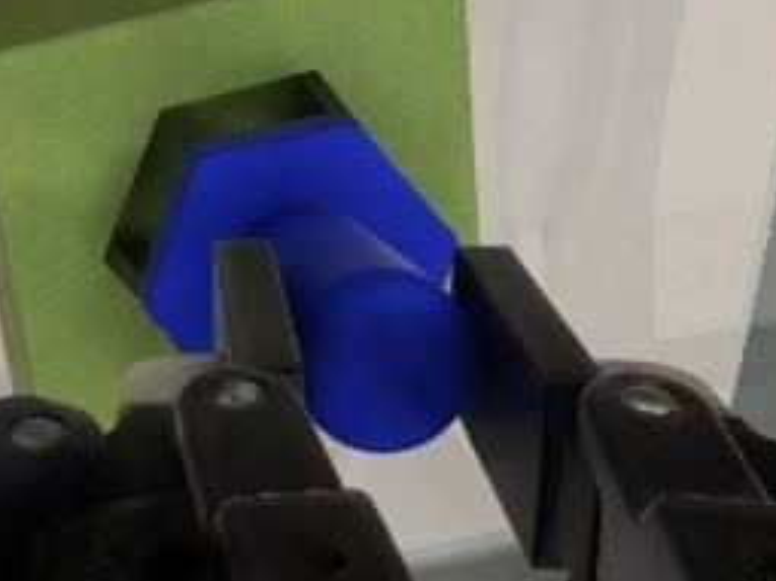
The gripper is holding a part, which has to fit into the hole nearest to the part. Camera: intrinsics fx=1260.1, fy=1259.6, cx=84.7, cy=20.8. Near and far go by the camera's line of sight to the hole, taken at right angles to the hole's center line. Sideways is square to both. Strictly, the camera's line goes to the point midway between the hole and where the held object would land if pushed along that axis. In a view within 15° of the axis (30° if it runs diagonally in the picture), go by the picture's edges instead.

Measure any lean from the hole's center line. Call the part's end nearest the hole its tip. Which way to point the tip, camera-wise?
Toward the camera.
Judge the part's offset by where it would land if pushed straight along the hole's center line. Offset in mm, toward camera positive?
-4 mm
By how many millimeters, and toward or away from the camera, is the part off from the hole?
4 mm away from the camera.
